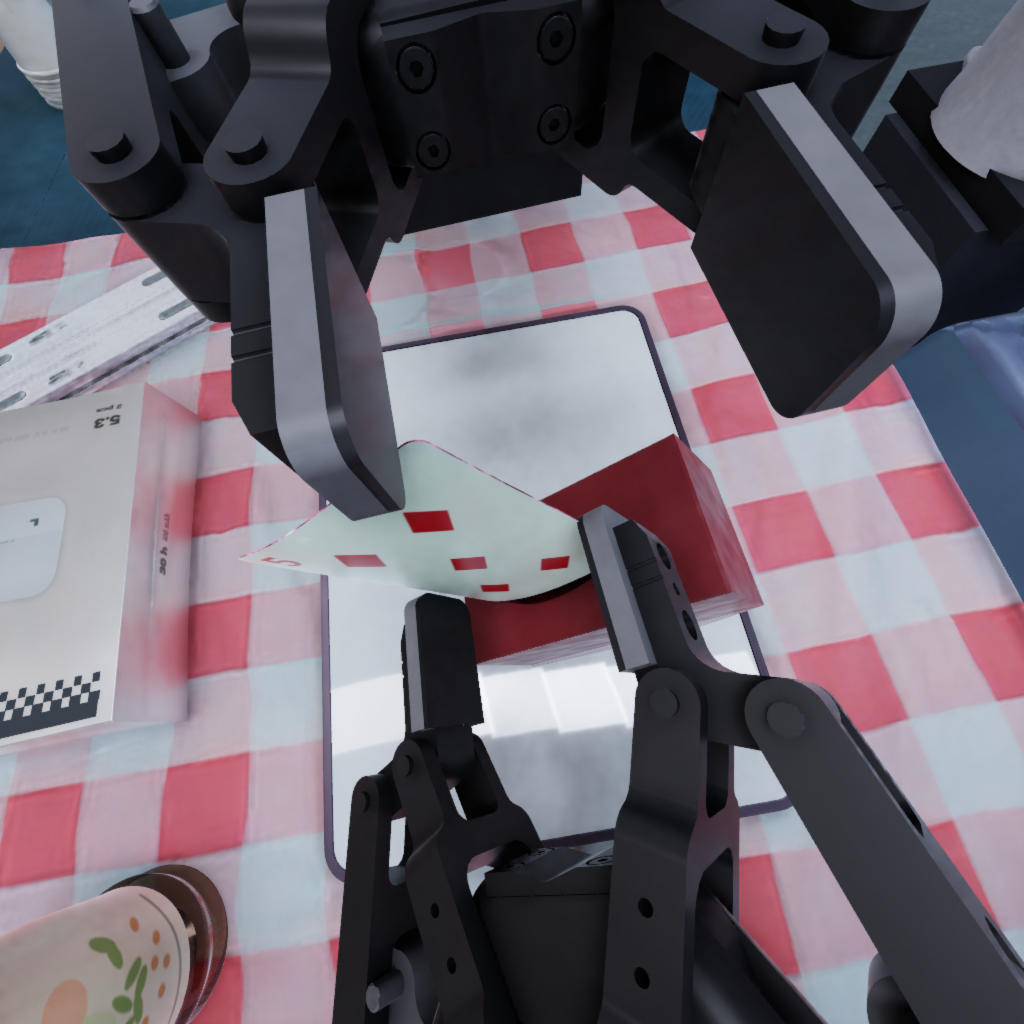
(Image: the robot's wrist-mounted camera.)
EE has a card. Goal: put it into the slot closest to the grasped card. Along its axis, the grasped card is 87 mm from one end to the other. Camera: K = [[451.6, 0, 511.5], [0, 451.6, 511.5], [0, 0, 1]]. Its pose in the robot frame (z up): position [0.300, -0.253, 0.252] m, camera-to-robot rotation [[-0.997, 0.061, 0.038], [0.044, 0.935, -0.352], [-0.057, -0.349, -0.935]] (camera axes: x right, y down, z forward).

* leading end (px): x=557, y=582
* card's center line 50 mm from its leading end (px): x=450, y=553
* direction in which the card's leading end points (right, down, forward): [0.59, 0.26, 0.76]
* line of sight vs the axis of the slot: 34.5°
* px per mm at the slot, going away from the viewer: 2.4
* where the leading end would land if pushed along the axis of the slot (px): x=568, y=585
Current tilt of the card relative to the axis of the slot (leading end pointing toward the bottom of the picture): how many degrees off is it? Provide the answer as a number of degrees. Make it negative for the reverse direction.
1.1
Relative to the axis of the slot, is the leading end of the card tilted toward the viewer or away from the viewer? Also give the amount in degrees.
away, 3.0°
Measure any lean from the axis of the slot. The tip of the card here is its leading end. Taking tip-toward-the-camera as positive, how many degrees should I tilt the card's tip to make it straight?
3.0 degrees
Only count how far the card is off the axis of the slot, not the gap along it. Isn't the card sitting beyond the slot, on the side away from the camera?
No
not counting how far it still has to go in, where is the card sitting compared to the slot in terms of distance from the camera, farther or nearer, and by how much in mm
nearer, 3.1 mm
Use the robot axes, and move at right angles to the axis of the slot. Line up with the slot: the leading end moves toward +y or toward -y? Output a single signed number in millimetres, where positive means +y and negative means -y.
-1.4
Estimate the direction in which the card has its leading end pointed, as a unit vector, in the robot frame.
[-0.55, 0.00, -0.84]
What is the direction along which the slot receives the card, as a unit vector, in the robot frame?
[-0.59, 0.00, -0.81]
